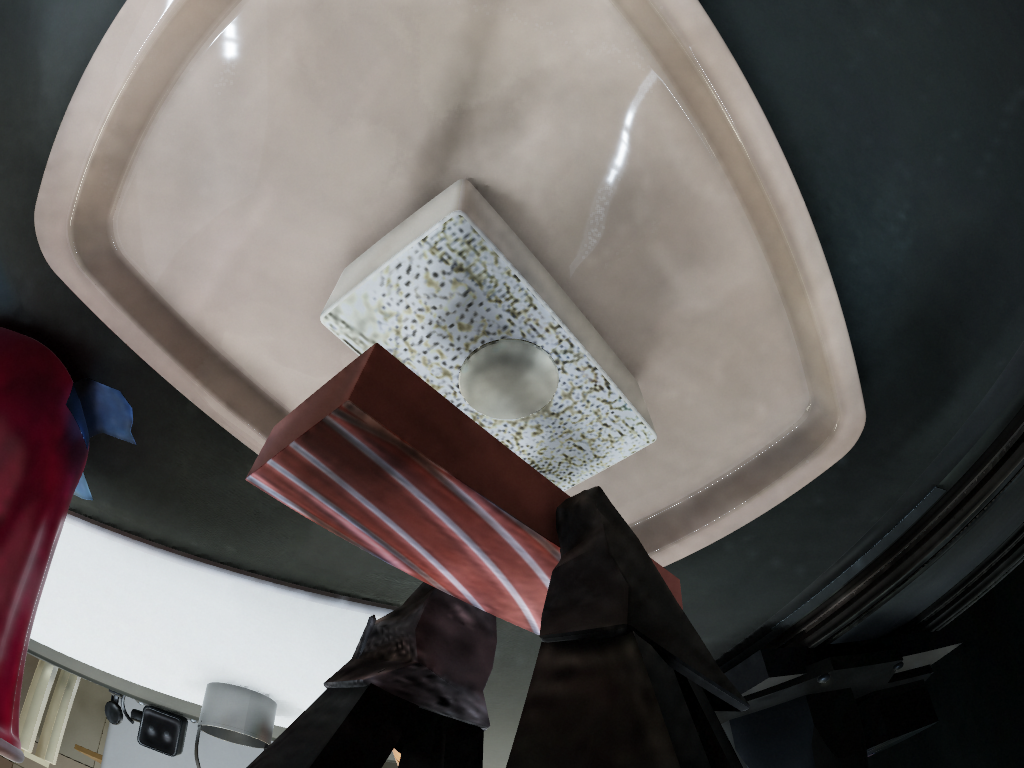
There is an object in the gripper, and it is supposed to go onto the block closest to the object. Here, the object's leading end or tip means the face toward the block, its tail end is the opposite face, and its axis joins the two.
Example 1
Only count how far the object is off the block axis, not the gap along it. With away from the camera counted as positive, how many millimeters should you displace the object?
-2.4 mm
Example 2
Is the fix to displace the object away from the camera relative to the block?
No
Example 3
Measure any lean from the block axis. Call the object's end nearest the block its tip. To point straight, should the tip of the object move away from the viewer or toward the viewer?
away
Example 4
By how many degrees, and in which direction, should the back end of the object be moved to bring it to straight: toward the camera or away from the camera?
5°, toward the camera
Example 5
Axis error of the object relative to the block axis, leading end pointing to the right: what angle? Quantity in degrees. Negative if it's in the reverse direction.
+5
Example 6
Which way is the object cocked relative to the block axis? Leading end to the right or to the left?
right
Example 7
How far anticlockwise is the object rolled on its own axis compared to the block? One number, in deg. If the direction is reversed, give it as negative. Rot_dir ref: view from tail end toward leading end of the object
+3
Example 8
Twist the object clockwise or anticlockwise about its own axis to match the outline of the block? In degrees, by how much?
clockwise, 3°
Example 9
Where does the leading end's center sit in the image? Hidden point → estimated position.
[511, 522]
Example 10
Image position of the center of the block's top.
[505, 389]
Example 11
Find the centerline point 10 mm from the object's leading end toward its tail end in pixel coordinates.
[508, 576]
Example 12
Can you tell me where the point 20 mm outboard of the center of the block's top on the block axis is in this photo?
[509, 459]
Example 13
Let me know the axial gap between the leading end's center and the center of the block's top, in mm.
32.2 mm
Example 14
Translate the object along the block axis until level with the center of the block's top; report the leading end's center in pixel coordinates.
[504, 398]
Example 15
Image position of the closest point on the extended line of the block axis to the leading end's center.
[513, 513]
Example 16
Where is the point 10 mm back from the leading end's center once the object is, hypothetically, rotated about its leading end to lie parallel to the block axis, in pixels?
[514, 574]
